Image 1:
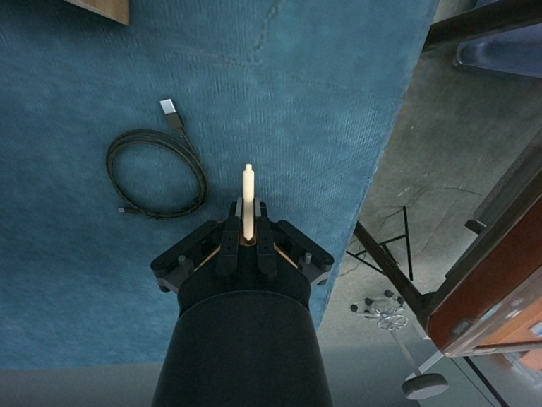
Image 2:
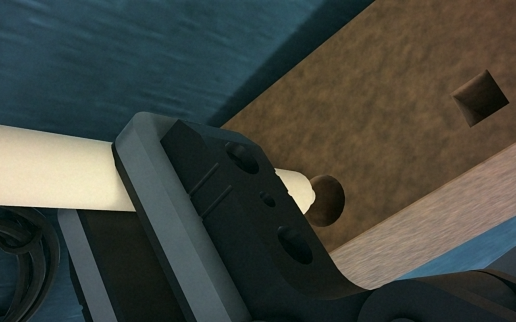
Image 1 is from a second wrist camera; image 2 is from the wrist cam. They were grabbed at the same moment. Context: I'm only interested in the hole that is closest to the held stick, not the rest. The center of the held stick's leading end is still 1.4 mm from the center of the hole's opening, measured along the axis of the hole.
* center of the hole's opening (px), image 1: (249, 241)
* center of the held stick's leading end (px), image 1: (248, 239)
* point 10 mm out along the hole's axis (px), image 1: (250, 235)
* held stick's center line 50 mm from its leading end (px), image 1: (248, 206)
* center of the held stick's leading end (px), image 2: (308, 196)
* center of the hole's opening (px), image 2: (322, 200)
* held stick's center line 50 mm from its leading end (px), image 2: (149, 180)
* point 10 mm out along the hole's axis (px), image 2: (298, 196)
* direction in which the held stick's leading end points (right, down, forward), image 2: [0.62, 0.11, 0.78]
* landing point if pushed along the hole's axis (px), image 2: (312, 197)
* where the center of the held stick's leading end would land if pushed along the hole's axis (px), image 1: (248, 240)

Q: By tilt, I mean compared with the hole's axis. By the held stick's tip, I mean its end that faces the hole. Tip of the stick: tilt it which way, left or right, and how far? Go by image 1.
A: 2° to the left

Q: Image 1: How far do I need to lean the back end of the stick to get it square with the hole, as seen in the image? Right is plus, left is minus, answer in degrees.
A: 2°

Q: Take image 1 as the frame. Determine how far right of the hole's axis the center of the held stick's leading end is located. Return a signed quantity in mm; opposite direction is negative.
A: -1.8

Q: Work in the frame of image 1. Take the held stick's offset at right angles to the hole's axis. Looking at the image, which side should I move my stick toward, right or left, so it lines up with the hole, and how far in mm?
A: Right, 1.8 mm

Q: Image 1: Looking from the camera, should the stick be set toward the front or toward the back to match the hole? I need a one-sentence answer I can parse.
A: It should be set toward the front.

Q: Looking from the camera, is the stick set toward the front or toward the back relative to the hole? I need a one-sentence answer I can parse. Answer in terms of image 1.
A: It is set toward the back.

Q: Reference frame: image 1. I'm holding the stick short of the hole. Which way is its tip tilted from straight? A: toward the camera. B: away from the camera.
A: B

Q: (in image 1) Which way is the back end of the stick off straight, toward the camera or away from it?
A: Toward the camera, by 2°.

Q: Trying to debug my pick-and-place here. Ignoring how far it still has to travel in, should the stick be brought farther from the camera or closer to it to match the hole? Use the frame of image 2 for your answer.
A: Closer

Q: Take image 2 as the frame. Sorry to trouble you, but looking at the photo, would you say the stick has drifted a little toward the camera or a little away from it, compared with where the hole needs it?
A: away

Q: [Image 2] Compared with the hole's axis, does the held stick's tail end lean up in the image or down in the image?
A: down
